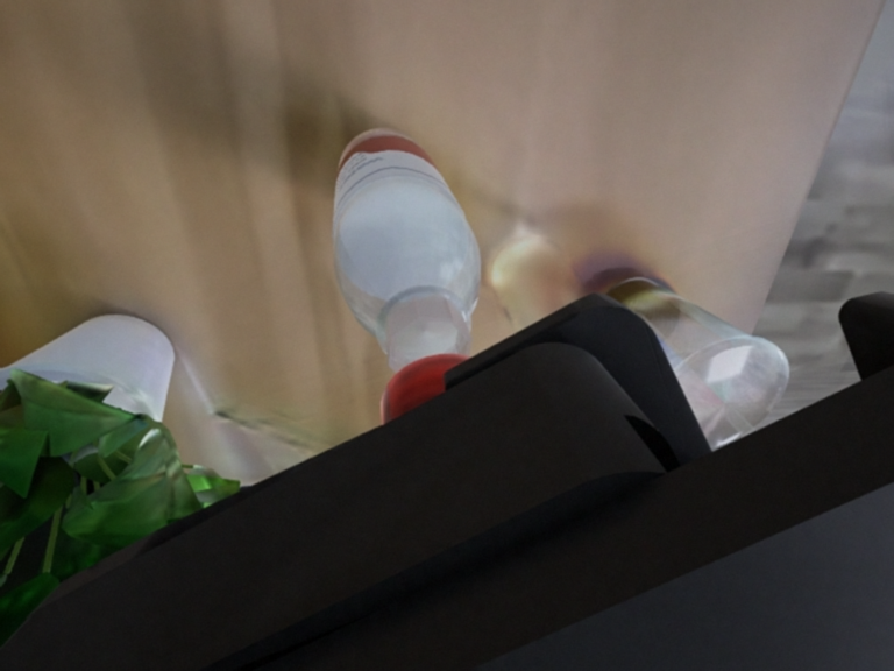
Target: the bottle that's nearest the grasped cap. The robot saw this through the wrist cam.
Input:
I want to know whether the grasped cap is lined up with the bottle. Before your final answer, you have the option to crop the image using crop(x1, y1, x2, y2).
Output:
crop(300, 250, 560, 510)
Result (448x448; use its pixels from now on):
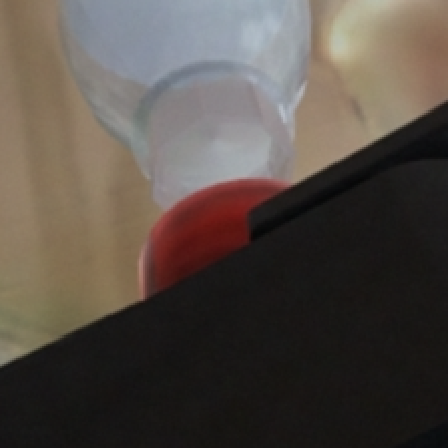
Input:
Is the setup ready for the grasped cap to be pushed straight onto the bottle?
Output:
No. Shift the grasped cap 2 mm to the far side. Then guide it straight on.
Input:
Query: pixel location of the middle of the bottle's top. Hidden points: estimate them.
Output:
[224, 177]
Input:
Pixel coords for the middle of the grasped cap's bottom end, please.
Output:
[246, 265]
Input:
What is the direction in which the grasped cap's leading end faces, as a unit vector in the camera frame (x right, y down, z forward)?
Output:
[-0.16, -0.53, 0.84]
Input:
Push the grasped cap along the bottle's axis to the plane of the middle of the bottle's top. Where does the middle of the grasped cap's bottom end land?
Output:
[221, 167]
